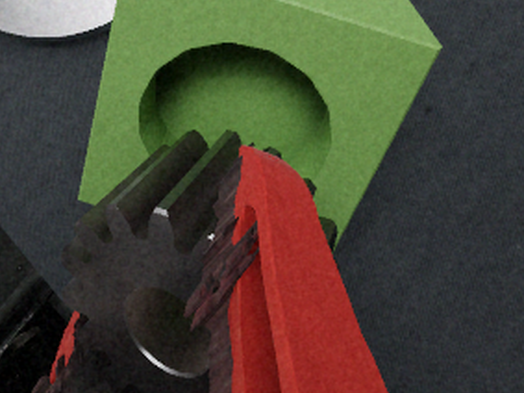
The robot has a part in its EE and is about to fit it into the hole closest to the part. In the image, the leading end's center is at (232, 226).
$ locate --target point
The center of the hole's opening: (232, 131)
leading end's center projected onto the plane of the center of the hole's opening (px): (244, 151)
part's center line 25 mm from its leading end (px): (168, 329)
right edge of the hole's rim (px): (330, 150)
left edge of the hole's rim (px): (137, 113)
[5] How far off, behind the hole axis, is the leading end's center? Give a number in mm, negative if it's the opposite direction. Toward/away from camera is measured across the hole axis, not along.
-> +5.0
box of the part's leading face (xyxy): [143, 128, 339, 318]
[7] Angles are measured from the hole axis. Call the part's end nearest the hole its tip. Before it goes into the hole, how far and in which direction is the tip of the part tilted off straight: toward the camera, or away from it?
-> 4.2° away from the camera
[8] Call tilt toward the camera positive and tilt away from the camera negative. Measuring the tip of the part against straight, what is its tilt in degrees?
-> -4.2°
